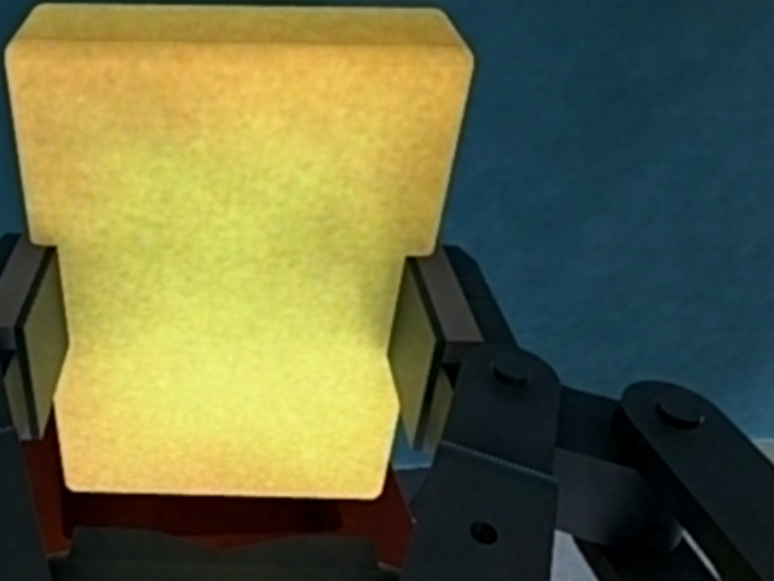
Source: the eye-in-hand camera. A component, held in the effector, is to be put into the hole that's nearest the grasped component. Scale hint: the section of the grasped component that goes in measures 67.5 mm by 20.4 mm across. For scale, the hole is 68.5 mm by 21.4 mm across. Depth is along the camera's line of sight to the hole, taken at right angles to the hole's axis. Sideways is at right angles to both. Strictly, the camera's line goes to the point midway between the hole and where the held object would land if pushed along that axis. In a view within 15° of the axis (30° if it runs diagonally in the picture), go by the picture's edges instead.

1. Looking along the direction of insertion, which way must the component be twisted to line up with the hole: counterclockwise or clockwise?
counterclockwise
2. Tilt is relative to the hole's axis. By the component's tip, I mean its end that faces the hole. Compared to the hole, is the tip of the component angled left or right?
Right.
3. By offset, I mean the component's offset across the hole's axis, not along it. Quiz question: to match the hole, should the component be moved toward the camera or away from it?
Away from it
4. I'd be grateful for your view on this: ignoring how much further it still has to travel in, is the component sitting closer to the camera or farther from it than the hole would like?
closer
